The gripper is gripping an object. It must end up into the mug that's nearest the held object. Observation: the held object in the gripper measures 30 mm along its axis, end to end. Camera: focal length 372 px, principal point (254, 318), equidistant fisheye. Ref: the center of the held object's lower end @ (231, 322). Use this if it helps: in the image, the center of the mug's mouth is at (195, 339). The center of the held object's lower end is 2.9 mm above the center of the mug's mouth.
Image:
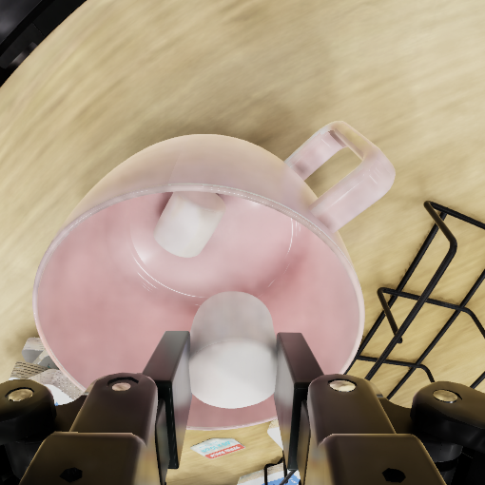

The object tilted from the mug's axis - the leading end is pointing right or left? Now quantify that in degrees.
0°
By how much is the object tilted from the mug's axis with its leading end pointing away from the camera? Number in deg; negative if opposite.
12
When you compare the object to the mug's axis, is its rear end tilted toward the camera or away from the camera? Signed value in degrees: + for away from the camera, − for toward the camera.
-12
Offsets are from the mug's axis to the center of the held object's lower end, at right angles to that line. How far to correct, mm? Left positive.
12.8 mm
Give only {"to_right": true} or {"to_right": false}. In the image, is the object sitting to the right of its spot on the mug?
{"to_right": true}
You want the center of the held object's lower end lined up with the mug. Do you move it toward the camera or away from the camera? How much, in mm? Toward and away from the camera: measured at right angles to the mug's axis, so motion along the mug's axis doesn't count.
Away, 12.2 mm
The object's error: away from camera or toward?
Toward the camera.
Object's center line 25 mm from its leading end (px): (232, 368)
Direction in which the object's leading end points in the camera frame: [-0.06, -0.53, 0.85]
